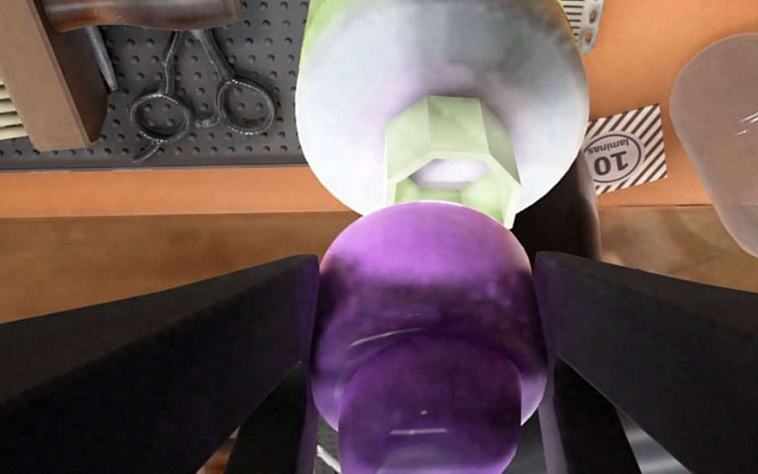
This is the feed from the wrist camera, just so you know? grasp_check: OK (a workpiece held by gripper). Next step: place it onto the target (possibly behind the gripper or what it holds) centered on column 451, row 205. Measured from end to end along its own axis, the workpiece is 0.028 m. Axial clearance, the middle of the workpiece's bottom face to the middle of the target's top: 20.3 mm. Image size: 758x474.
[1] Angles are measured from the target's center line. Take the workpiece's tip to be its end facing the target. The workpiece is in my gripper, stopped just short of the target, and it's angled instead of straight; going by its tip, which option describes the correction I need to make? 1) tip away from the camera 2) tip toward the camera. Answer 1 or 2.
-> 2
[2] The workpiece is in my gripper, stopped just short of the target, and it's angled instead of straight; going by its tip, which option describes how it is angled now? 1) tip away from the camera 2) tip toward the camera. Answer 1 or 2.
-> 1
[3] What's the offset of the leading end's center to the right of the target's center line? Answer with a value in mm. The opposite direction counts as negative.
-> -5
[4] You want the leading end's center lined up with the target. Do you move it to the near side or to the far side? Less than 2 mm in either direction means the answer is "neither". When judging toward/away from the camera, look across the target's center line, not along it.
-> far side
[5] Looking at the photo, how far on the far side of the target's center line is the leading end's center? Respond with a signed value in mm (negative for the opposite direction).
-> -6
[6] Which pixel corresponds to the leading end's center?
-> (424, 279)
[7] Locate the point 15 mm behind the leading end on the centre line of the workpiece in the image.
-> (428, 371)
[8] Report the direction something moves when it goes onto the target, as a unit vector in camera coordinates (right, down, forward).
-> [-0.05, -0.66, 0.75]
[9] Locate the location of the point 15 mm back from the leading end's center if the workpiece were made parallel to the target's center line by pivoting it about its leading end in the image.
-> (429, 375)
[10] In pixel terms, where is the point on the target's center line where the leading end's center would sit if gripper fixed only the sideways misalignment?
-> (461, 304)
